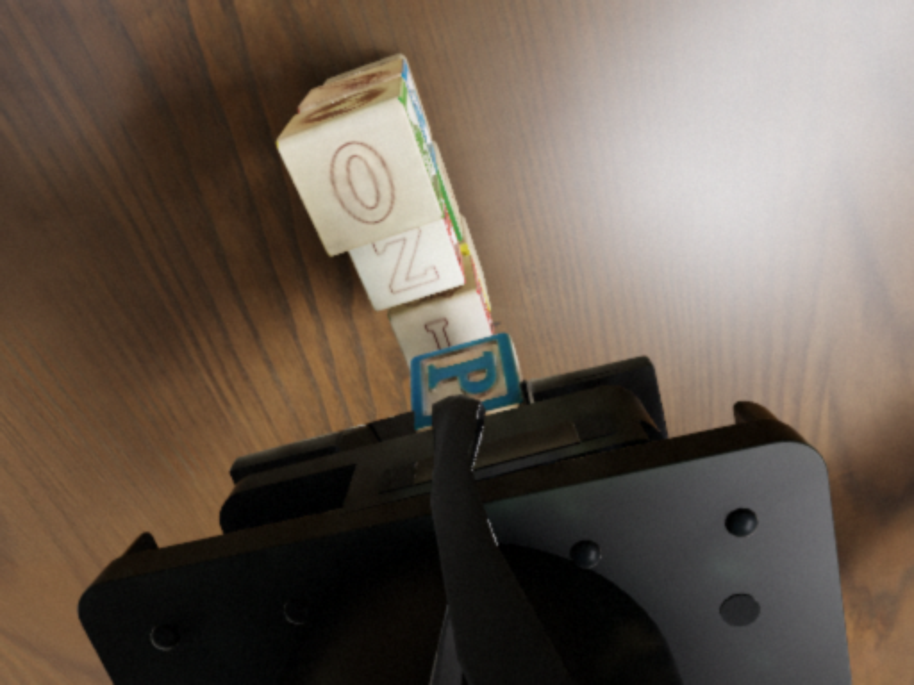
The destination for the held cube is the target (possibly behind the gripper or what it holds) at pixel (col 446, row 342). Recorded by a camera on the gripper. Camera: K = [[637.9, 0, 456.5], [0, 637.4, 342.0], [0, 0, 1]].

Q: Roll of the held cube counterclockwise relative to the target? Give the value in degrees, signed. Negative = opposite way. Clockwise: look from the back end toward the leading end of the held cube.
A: 0.2
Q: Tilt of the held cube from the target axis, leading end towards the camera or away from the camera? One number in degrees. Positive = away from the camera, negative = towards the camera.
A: -7.9
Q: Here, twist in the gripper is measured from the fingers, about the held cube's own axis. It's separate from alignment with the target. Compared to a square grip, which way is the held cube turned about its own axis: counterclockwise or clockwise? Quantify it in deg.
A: Counterclockwise, 1.5°
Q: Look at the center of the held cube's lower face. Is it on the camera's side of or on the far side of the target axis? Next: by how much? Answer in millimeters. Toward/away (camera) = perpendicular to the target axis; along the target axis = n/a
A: Far side, 2.0 mm
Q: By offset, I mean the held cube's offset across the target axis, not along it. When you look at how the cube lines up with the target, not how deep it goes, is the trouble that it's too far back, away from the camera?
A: Yes
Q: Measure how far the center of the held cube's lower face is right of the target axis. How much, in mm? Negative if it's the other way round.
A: 6.8
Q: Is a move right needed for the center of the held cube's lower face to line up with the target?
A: No
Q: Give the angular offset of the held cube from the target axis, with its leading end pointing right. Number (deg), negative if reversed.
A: -0.2
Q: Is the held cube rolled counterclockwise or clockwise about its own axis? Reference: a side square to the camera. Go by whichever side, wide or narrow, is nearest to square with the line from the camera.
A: Counterclockwise
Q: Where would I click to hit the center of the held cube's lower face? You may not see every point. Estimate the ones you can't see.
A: (472, 379)
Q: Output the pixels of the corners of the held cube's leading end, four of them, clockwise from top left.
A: (409, 356), (508, 329), (530, 401), (440, 424)
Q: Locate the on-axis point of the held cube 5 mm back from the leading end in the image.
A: (473, 391)
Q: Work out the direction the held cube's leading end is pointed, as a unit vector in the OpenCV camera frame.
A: [-0.07, -0.63, 0.77]
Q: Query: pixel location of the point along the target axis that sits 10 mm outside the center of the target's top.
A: (447, 359)
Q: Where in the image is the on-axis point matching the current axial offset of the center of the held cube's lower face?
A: (449, 376)
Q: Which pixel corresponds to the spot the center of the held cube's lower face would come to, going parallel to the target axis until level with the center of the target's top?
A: (467, 345)
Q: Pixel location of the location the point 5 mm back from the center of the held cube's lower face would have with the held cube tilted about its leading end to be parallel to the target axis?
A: (473, 389)
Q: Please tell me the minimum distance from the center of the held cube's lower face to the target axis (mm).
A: 7.0 mm
